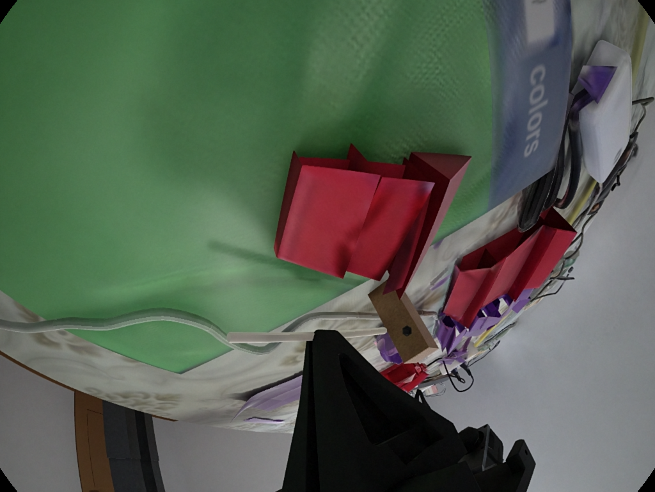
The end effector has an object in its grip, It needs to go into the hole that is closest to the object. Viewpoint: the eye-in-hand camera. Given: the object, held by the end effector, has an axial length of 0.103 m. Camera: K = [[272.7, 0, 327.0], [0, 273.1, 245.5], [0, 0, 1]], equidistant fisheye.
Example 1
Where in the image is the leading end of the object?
(384, 330)
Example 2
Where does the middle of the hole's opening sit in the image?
(407, 330)
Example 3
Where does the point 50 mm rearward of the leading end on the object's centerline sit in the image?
(329, 335)
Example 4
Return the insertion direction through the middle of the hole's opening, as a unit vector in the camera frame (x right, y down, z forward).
[0.60, 0.35, 0.72]
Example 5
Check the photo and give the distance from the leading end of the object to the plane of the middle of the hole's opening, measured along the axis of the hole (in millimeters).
14.3 mm
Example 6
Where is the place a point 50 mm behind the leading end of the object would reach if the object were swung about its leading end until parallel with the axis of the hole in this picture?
(340, 319)
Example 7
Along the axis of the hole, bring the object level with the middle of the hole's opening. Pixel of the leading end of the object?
(393, 332)
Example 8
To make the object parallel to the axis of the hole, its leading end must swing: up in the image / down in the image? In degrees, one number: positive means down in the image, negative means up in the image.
10
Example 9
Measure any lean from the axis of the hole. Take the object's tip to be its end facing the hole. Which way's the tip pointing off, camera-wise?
Toward the camera.
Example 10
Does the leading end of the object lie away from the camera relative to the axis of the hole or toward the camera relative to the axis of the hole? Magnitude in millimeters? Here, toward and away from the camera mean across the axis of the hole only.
away, 9.2 mm
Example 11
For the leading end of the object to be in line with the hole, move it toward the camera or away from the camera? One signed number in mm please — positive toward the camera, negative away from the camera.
9.2
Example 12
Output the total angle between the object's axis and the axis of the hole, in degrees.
12°
